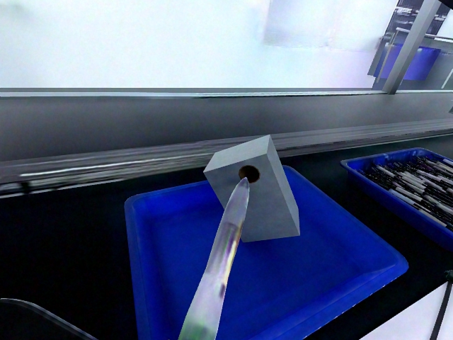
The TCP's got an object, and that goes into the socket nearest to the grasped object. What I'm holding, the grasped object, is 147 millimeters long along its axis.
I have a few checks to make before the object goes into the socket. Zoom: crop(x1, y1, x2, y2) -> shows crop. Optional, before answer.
crop(220, 130, 320, 230)
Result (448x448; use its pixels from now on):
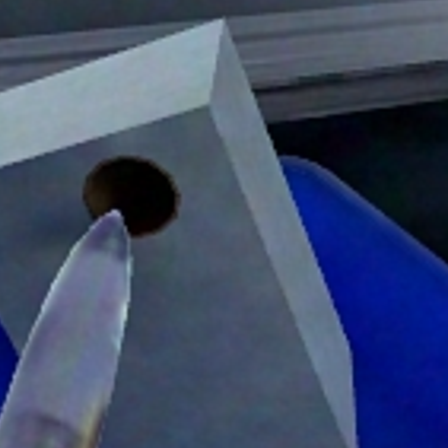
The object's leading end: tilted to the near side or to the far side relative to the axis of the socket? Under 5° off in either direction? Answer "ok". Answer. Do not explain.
ok
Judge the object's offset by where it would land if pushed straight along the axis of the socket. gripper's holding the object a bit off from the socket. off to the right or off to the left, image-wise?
to the left
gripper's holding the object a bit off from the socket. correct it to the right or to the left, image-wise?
to the right
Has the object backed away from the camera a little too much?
Yes
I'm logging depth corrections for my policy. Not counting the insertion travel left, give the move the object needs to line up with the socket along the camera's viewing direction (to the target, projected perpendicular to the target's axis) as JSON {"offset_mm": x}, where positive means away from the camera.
{"offset_mm": -3}
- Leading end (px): [115, 214]
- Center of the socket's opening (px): [130, 197]
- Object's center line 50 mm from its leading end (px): [59, 399]
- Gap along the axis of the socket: 3 mm
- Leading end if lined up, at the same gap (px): [128, 206]
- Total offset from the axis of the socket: 3 mm
